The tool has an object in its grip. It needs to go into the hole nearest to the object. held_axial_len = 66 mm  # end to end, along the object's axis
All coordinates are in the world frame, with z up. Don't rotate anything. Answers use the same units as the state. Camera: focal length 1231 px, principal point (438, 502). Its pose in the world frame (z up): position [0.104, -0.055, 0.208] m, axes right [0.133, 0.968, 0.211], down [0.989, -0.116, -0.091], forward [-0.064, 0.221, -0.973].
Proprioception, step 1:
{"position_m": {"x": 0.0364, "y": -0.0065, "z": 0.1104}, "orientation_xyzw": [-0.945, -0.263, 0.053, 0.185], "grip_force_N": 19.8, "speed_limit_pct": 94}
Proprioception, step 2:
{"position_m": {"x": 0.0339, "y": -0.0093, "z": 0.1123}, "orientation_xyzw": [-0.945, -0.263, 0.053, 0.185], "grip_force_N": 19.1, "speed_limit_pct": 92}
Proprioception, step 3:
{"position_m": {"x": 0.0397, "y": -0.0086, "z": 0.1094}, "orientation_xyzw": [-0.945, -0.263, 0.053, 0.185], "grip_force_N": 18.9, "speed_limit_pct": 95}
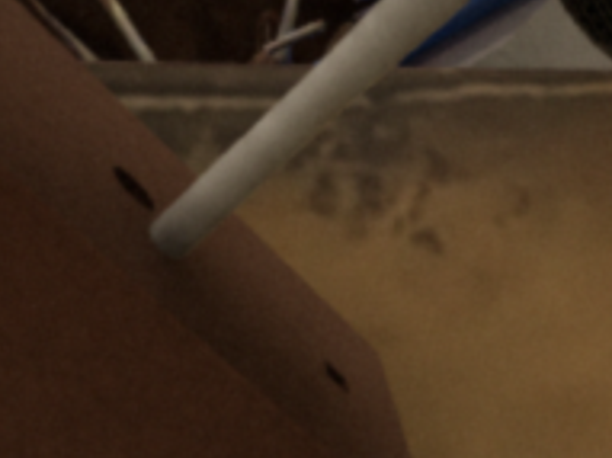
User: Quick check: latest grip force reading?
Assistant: 18.9 N
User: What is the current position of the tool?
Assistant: {"x": 0.0397, "y": -0.0086, "z": 0.1094}
